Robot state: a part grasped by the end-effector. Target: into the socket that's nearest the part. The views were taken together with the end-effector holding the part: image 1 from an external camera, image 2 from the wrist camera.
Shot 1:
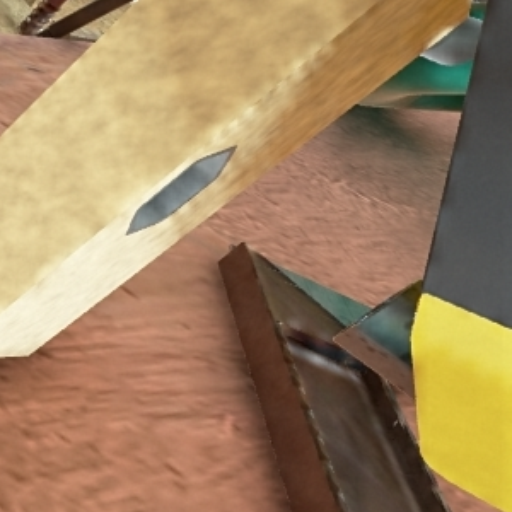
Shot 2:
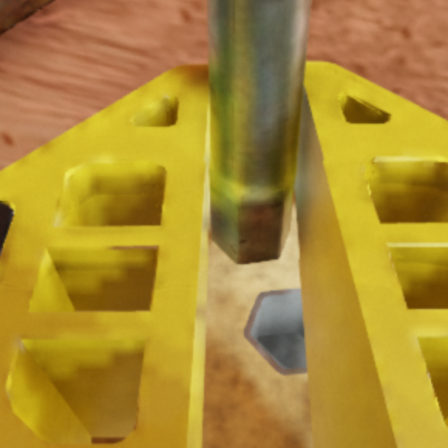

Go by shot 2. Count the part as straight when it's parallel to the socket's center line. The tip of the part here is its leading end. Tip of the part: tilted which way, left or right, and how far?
4° to the right
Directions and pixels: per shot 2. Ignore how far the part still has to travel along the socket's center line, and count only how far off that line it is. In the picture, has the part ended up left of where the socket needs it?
Yes
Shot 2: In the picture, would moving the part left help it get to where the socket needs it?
No
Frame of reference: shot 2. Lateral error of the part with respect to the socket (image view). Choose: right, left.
Left
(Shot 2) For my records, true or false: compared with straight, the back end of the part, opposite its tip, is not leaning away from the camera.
True
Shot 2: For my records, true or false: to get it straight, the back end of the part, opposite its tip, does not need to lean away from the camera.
False
